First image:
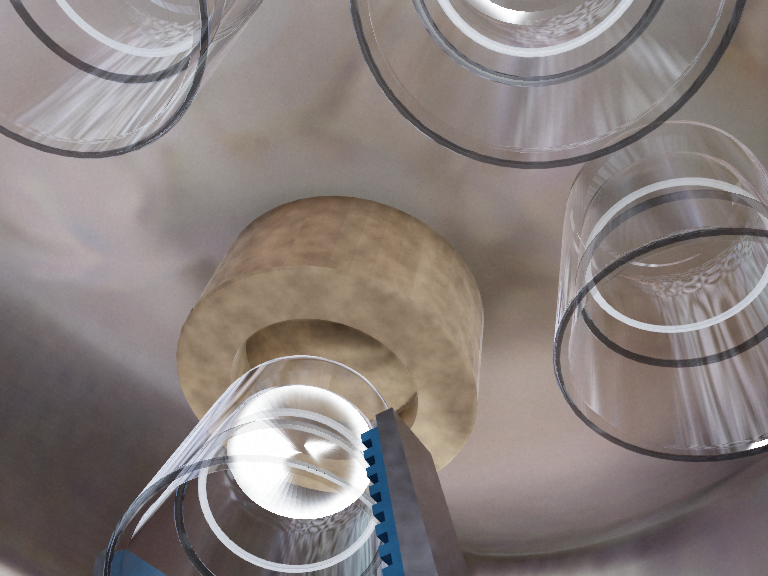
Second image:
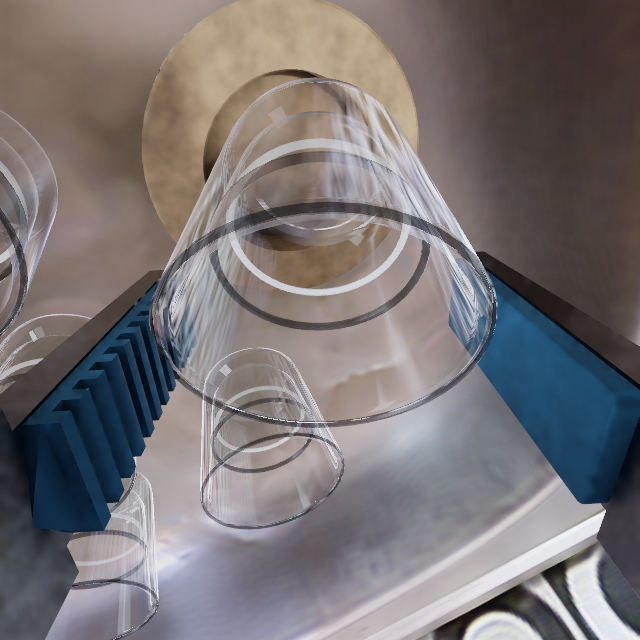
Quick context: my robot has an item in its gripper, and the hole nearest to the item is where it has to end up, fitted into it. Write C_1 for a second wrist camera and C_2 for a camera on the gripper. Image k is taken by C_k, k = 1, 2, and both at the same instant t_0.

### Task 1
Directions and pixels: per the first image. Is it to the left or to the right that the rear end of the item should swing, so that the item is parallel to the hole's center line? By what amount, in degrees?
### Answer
Left, 1°
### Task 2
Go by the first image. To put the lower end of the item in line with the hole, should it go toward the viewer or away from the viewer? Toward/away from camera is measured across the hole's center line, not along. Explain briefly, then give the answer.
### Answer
The first image: leading end at (305, 437), hole at (323, 394)
The second image: leading end at (316, 171), hole at (293, 170)
Let g be the gap along the axis, d the offset away from the first image's camera, and s the offset to the right in the first image
s ≈ -0.8 mm
In the first image it looks 11.9 mm out along the axis: 0.72 g + 0.7 d = 11.9
In the second image it looks 4.3 mm across the axis (right is positive): 1.0 d - 0.09 s = 4.3
Solving: g = 12.4 mm, d = 4.2 mm
So: Toward
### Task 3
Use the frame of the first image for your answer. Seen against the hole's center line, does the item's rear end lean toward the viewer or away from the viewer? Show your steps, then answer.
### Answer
If it were straight, the item would be seen about 49° from end-on
It's seen about 29° from end-on
Its rear end leans 49 - 29 = 20° toward the viewer, so its leading end points away from the viewer
So: Toward
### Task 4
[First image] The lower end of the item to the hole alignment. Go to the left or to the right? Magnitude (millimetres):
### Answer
Right, 0.8 mm
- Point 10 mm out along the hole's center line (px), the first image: (314, 421)
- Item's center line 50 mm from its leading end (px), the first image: (271, 561)
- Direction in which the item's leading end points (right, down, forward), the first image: [0.03, -0.28, 0.96]
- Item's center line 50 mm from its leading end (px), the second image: (322, 306)
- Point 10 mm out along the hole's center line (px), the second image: (301, 180)
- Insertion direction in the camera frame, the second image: [-0.29, -0.54, 0.79]
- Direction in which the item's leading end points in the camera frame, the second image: [-0.03, -0.75, 0.66]
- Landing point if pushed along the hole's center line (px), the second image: (304, 161)
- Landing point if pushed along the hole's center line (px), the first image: (316, 403)
